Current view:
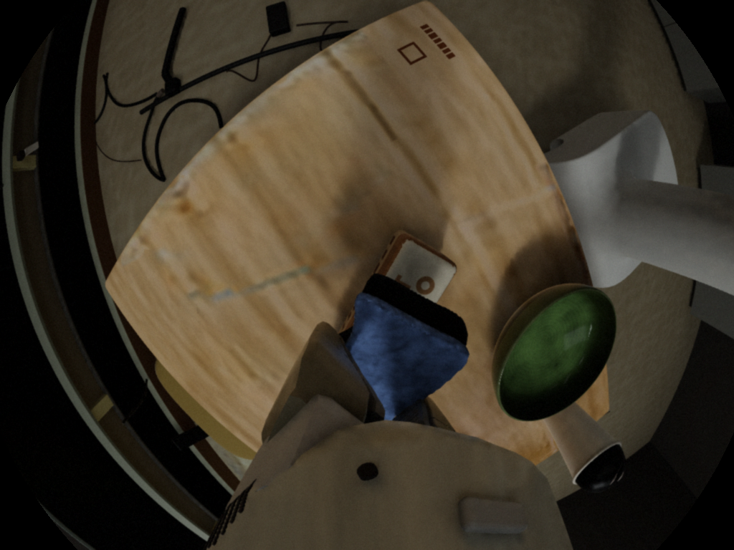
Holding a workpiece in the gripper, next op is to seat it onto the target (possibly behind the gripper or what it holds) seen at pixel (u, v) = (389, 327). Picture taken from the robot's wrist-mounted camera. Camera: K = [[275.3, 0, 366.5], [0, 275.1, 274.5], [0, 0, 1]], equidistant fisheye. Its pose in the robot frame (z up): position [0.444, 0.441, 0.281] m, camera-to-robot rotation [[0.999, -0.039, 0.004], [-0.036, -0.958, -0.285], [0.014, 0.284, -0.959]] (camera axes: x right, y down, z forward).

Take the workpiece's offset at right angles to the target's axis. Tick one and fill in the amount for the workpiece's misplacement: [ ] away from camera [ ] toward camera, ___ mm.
Toward camera, 6 mm

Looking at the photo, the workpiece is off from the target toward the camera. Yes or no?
Yes

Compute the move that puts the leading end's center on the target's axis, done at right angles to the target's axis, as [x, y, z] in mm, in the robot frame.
[8.8, -5.2, 0.0]

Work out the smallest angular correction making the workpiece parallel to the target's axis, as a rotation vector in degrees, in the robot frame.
[-3, 16, 0]

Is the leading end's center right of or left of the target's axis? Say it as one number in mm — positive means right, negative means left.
-8

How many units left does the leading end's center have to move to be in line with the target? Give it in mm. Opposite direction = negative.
-8

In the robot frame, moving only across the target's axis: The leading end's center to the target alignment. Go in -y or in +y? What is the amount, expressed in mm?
-y, 5 mm

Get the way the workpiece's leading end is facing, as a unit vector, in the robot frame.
[0.28, 0.04, -0.96]

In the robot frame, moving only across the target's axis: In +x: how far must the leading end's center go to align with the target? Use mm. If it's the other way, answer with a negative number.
9

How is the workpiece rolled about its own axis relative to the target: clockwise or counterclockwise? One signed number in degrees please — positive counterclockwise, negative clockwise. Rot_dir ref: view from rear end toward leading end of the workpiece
1

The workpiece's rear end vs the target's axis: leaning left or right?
Left

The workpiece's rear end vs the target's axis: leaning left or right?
Left

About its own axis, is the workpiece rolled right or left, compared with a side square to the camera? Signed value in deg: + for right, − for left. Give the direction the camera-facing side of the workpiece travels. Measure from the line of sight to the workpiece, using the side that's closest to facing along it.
11

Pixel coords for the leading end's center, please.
(382,346)

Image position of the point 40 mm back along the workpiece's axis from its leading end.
(368,380)

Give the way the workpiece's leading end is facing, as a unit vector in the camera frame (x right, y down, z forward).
[0.26, -0.33, 0.91]

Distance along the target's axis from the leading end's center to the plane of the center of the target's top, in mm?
40 mm

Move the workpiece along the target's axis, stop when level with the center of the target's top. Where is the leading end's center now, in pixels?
(379,322)

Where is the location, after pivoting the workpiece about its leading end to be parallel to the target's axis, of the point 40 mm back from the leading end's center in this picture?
(386,379)

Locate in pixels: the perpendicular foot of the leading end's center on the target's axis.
(394,351)

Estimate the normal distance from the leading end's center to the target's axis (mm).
10 mm

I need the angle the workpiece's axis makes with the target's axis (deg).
16°
